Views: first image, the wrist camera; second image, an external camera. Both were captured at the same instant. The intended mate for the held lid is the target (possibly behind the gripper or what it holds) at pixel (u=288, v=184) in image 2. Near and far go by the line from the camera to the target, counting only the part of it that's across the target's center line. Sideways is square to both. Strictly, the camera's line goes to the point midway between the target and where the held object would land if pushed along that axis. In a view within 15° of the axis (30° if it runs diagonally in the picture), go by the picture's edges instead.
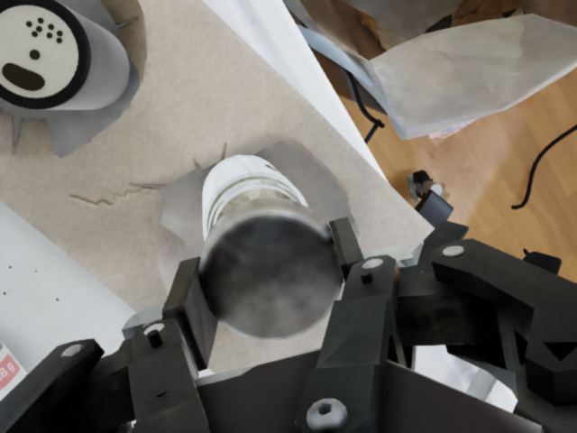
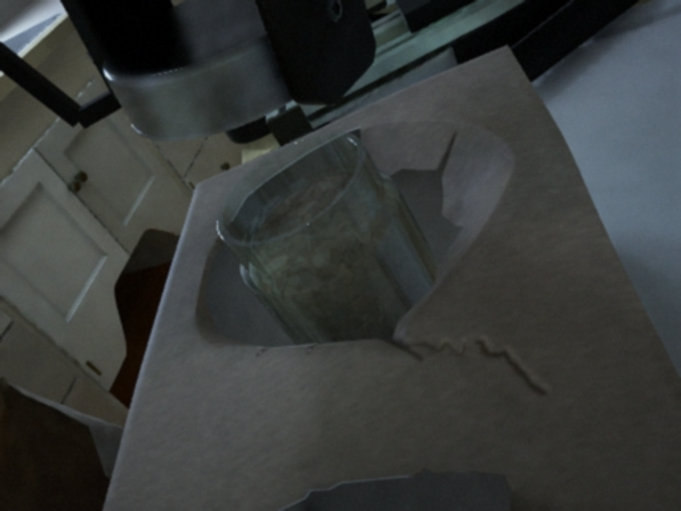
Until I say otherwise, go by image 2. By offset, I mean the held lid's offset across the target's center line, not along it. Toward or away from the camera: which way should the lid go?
Toward the camera
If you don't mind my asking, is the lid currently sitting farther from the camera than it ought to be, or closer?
farther
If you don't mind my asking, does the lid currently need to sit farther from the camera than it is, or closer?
closer
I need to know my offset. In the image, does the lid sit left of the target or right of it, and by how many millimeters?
Right of it, 2 mm
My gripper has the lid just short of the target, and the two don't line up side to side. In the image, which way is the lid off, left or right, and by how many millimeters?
Right, 2 mm
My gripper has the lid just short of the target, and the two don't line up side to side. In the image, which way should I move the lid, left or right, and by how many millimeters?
Left, 2 mm
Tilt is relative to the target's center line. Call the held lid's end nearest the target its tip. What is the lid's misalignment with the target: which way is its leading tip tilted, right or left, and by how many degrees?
Left, 9.3 degrees
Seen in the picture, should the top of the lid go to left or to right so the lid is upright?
left
